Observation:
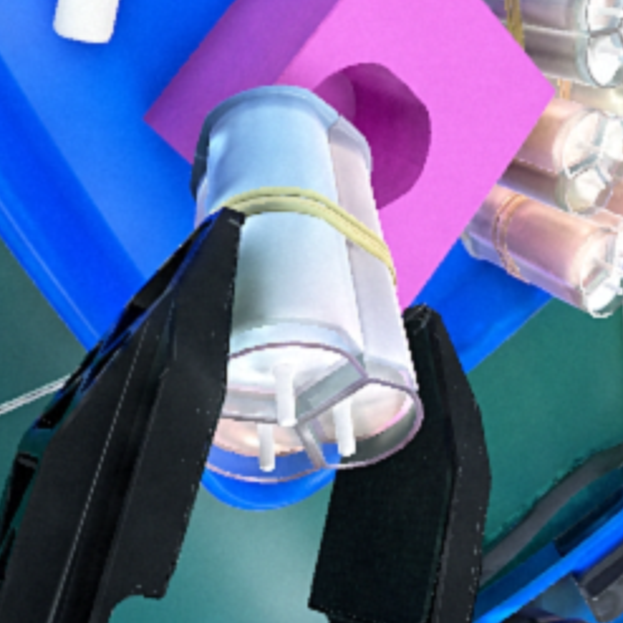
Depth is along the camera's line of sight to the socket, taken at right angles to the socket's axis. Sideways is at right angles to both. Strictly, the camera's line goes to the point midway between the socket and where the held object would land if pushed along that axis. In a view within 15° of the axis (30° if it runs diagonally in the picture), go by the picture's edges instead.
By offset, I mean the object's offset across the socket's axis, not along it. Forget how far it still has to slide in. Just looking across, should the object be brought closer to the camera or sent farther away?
farther away

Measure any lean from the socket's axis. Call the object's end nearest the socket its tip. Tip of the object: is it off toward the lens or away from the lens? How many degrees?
Away from the lens, 9°

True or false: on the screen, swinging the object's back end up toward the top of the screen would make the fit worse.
False

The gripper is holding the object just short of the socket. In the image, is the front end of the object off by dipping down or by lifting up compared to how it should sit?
up

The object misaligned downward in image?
Yes

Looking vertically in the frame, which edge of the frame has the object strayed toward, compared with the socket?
The bottom edge
